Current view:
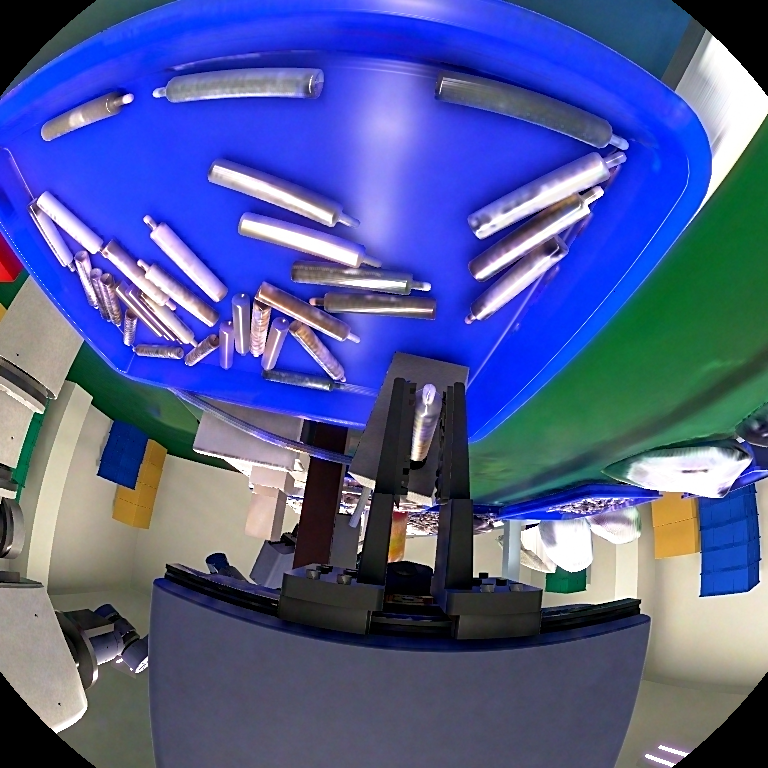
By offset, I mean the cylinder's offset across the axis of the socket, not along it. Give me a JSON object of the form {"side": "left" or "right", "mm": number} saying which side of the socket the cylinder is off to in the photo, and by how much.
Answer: {"side": "right", "mm": 1.9}
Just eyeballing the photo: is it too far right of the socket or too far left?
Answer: It's too far right.
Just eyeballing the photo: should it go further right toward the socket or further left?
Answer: It should go further left.
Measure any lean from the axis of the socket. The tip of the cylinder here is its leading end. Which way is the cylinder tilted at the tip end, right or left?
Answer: Left
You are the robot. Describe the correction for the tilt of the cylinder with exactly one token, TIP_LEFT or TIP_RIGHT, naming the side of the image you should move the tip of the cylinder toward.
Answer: TIP_RIGHT
